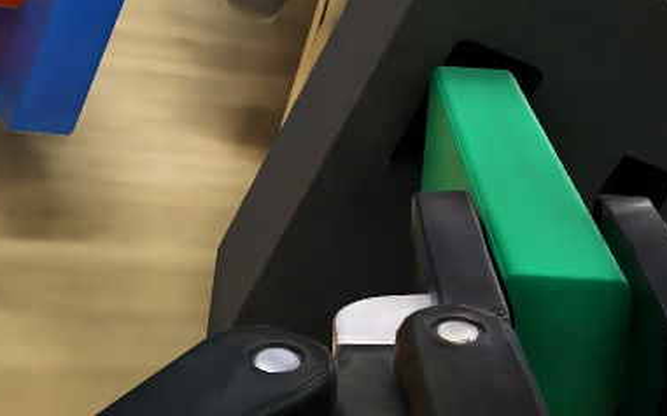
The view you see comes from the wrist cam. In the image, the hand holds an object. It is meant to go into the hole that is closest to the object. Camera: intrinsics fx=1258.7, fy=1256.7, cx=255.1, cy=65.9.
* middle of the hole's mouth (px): (463, 120)
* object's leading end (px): (466, 141)
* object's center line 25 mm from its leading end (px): (483, 189)
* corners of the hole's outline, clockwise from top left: (460, 35), (547, 72), (466, 199), (383, 166)
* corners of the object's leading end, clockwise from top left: (431, 65), (514, 69), (499, 215), (418, 210)
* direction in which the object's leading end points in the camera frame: [0.05, -0.27, 0.96]
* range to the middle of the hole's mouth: 24.0 cm
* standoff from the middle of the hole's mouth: 3.6 mm
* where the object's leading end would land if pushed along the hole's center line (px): (464, 131)
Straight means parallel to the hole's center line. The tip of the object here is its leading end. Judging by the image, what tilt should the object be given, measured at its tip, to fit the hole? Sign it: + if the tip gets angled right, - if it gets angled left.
3°
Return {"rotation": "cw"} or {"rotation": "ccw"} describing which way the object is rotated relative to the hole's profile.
{"rotation": "ccw"}
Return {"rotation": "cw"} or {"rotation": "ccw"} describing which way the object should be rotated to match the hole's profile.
{"rotation": "cw"}
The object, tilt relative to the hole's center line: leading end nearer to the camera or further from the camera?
further
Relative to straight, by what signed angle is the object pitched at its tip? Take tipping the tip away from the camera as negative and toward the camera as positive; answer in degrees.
-13°
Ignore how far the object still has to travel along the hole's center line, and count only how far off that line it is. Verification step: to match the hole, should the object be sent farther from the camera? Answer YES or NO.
NO
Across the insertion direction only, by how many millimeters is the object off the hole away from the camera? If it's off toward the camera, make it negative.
+2.4 mm
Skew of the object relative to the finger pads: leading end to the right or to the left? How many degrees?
1° right
